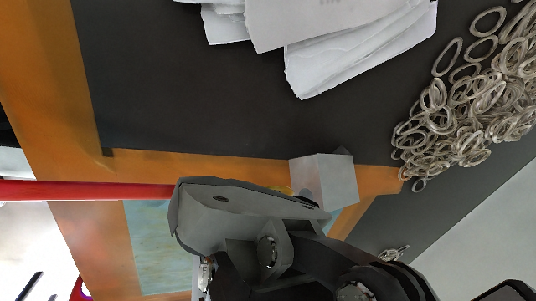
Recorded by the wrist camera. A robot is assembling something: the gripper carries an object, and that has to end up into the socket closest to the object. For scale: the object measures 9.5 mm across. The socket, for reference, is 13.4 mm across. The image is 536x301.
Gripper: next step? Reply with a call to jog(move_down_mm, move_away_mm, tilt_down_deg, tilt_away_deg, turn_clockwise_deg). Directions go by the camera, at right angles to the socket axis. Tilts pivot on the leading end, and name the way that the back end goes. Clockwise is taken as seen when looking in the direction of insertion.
jog(4.8, -2.7, 6, 2, 0)
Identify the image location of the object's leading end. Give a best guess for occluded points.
(294,192)
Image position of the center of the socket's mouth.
(305,197)
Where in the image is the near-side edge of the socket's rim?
(312,196)
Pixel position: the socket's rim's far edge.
(298,198)
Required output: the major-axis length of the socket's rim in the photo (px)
19 px
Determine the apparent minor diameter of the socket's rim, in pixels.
14 px
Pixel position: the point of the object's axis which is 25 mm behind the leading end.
(269,192)
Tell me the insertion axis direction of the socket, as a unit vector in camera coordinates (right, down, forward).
[0.74, 0.04, 0.67]
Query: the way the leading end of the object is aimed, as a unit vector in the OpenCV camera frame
[0.74, 0.15, 0.65]
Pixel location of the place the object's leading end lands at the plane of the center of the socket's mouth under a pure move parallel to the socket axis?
(301,191)
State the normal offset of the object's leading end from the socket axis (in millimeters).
5.5 mm
